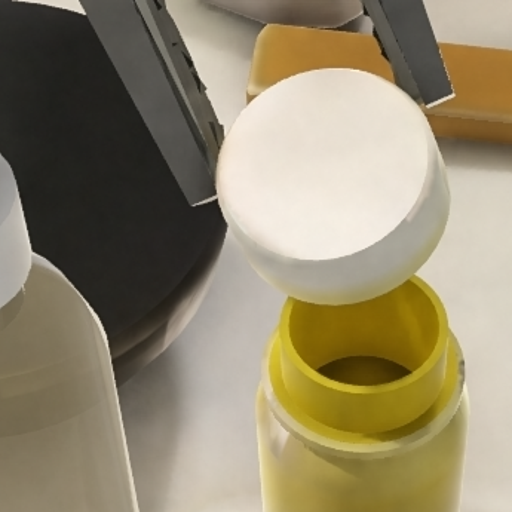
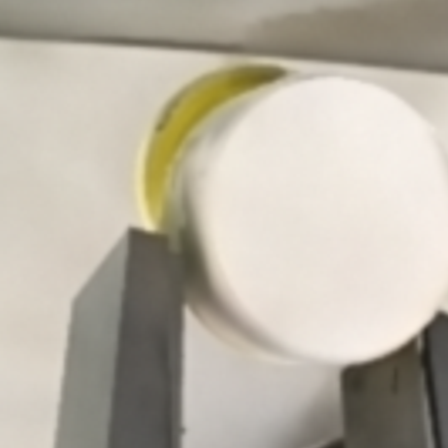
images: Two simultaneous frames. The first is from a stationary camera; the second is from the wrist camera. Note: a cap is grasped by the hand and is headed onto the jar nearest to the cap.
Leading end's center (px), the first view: (344, 207)
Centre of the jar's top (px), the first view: (364, 325)
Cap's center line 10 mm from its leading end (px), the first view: (329, 176)
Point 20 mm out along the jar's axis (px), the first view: (365, 239)
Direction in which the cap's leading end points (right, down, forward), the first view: [0.12, 0.30, 0.95]
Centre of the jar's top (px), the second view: (266, 180)
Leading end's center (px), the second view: (288, 225)
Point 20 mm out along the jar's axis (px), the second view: (281, 182)
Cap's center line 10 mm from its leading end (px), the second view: (327, 218)
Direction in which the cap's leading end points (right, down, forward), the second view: [-0.33, 0.00, 0.94]
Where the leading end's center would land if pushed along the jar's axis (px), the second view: (271, 217)
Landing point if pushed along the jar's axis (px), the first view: (344, 305)
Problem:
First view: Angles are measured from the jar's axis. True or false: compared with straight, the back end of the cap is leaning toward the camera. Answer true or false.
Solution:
true
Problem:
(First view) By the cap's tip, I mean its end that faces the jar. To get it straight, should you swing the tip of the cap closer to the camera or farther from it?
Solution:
closer
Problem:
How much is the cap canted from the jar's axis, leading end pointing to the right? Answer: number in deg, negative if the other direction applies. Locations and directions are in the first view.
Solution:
11
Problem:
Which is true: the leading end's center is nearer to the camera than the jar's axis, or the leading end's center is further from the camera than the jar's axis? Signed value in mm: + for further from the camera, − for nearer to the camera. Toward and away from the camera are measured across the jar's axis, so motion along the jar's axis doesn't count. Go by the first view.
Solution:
3.8
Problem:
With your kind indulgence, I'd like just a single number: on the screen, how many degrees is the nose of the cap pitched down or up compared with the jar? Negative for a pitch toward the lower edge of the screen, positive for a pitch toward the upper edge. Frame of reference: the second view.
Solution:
-7°
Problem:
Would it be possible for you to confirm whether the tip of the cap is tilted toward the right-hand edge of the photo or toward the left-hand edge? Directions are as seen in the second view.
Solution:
It is tilted toward the left-hand edge.
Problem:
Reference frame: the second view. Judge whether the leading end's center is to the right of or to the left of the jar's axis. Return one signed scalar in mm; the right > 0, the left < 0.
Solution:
0.7
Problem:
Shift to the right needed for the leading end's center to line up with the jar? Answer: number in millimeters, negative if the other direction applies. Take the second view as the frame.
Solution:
-0.7
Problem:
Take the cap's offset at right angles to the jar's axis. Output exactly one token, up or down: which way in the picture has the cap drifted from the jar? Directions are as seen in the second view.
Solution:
down
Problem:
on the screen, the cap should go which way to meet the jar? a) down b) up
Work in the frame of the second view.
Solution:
b
